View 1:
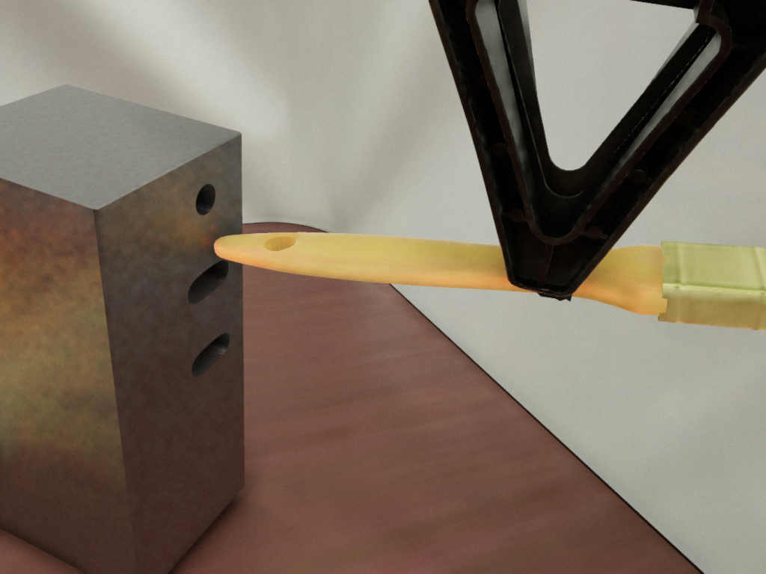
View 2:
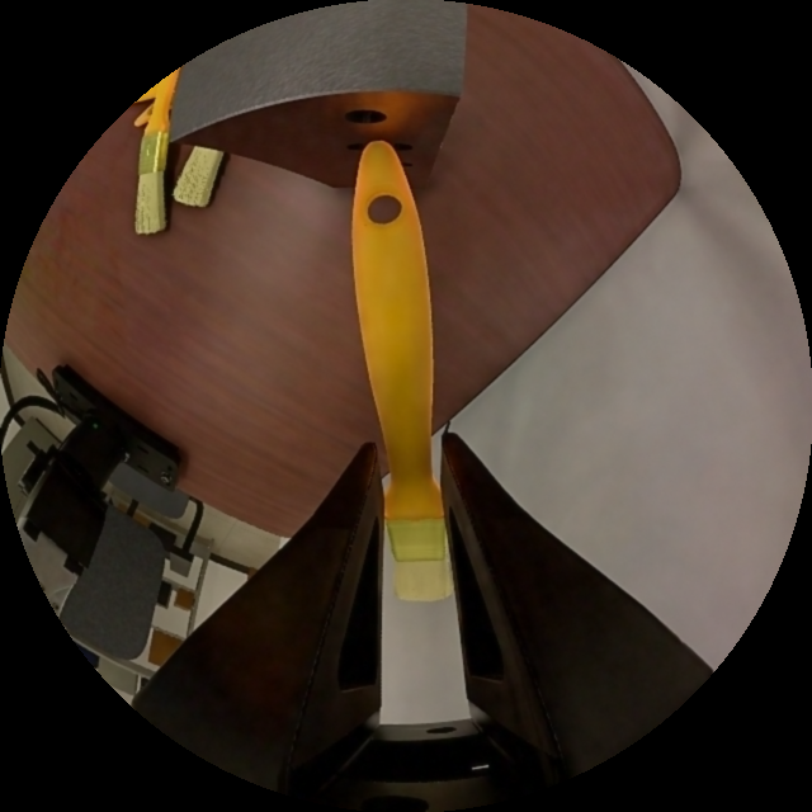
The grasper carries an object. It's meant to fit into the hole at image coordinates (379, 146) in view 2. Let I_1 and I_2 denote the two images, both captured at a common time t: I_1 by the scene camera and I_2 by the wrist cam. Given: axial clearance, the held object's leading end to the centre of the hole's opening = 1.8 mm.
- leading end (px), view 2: (377,142)
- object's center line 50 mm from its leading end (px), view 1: (413,260)
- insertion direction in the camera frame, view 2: [0.07, -0.80, -0.60]
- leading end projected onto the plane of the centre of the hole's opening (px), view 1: (209,244)
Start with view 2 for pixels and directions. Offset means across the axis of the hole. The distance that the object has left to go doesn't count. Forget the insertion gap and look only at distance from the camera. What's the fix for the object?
Move it away from the camera.
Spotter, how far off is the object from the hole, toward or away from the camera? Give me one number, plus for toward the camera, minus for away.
+10.5 mm
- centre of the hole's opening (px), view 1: (208,281)
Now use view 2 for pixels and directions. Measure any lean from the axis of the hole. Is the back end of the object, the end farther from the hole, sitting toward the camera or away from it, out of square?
Toward the camera
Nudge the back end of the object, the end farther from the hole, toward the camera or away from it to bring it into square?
Away from it
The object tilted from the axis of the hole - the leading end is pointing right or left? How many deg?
left, 8°
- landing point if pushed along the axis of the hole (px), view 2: (377,135)
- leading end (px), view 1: (215,246)
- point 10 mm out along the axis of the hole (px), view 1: (242,293)
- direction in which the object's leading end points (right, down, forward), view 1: [-0.96, -0.08, 0.27]
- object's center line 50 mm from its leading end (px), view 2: (398,349)
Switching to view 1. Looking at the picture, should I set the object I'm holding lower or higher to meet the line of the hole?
lower
